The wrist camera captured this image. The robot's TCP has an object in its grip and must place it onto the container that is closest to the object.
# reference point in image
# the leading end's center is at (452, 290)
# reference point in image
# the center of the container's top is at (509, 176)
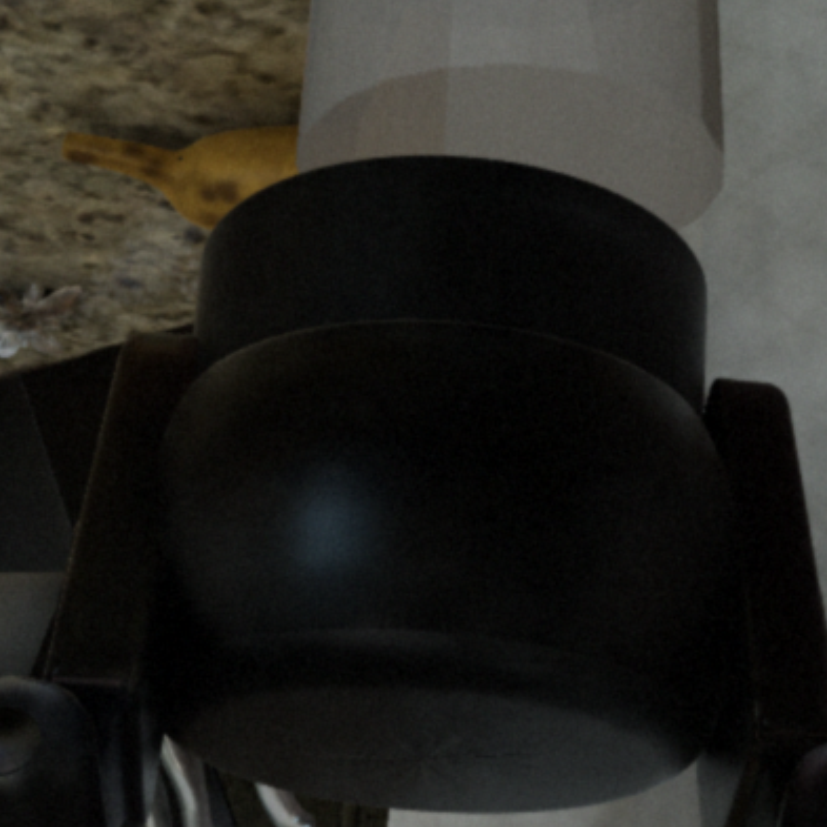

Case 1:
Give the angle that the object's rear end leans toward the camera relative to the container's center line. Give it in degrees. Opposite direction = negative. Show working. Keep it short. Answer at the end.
If it were straight, the object would be seen about 66° from end-on
It's seen about 61° from end-on
Its rear end leans 66 - 61 = 5° toward the camera, so its leading end points away from the camera
So: 5

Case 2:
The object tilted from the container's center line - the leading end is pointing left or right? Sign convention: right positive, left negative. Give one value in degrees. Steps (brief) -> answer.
Leading end at (452, 290)
30 mm back along its center line: (432, 599)
If it were straight, that would be at (439, 607)
The difference has a component of 6.8 px left
At about 11.65 px/mm, that's 6.8 / 11.65 = 0.6 mm
Its rear end leans asin(0.6 / 30) = 1° that way, so its leading end points right
So: 1

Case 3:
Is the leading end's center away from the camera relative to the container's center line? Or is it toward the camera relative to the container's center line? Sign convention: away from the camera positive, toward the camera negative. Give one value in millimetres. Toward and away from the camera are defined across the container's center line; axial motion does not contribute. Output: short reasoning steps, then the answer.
Leading end at (452, 290), container at (509, 176)
Gap along the axis ≈ 12.5 mm
Pushed straight on, it lands at (456, 174)
Its miss has a component of 0.8 px toward the camera
Scale that way ≈ 4.83 px/mm
Offset = 0.8 / 4.83 = 0.2 mm
So: -0.2

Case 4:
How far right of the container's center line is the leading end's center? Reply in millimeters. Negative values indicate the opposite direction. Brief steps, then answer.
Leading end at (452, 290), container at (509, 176)
Gap along the axis ≈ 12.5 mm
Pushed straight on, it lands at (456, 174)
Its miss has a component of 52.3 px left
Scale that way ≈ 10.2 px/mm
Offset = 52.3 / 10.2 = 5.1 mm
So: -5.1

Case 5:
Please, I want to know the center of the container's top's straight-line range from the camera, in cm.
17.2 cm

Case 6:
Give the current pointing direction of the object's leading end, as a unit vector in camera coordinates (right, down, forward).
[0.07, -0.84, 0.55]

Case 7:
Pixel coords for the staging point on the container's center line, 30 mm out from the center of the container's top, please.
(501, 470)

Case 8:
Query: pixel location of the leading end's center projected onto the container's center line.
(506, 293)

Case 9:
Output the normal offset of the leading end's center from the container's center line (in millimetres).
5.1 mm
